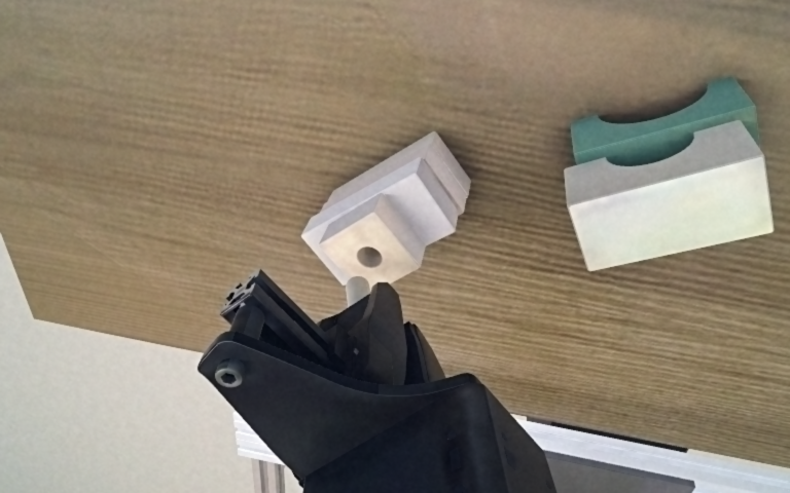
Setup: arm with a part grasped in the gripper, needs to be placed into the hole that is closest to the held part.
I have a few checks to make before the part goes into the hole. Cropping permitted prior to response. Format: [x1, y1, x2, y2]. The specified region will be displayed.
[310, 230, 420, 340]
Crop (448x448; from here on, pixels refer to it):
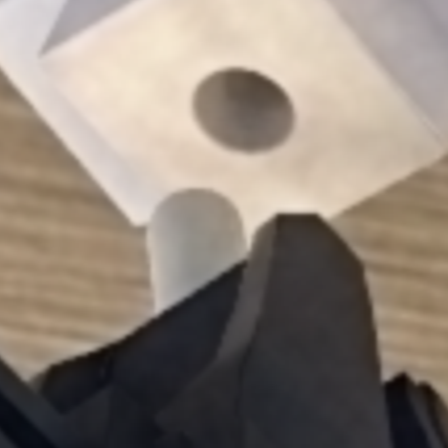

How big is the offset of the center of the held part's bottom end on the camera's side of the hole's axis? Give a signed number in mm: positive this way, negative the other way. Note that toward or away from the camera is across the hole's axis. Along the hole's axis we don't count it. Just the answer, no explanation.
-2.1

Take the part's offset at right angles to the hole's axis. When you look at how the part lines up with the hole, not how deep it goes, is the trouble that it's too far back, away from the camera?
Yes

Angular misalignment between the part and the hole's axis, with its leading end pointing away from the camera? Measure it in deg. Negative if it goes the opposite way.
18

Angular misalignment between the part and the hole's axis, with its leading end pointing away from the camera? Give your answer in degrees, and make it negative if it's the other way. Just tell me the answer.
18

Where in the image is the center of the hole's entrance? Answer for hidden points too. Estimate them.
(243, 112)

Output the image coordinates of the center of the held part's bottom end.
(195, 231)

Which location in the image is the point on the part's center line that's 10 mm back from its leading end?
(203, 282)

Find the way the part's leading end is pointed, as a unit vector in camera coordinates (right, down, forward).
[-0.13, -0.38, 0.91]

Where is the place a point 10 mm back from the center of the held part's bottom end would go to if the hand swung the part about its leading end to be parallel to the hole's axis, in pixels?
(168, 302)

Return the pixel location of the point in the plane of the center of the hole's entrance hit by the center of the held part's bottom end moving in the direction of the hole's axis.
(234, 127)
